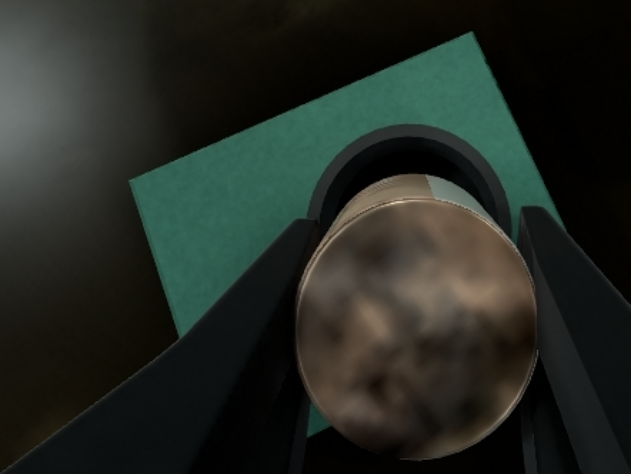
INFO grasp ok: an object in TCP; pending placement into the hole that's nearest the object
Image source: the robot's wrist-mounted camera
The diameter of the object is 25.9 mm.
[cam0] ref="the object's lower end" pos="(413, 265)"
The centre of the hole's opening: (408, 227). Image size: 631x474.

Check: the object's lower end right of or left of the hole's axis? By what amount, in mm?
0.7 mm right

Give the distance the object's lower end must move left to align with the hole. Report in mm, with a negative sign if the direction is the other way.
0.7

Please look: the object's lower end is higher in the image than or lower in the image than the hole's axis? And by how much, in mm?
5.3 mm lower

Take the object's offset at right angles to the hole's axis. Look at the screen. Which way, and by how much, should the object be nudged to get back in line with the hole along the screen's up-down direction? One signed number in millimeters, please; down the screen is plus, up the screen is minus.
-5.3 mm

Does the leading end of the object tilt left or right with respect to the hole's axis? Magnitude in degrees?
1.5° left

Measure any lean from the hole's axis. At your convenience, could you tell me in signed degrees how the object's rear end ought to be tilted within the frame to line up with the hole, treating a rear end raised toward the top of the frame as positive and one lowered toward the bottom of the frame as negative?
+7.9°

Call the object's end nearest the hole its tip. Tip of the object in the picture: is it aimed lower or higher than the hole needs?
higher

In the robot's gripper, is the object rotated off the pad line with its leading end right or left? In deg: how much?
1.8° left
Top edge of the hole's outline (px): (409, 136)
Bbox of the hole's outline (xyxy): [318, 136, 498, 325]
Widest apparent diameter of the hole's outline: 189 px
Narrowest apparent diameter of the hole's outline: 179 px
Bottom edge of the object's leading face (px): (412, 362)

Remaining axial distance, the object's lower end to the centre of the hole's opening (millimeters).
Hard to tell when looking along the axis: probably 0 to 8 mm. A look from the side would help.
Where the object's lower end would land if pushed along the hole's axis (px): (413, 265)
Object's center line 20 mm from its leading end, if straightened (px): (410, 270)
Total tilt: 8.1°
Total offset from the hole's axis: 5.3 mm
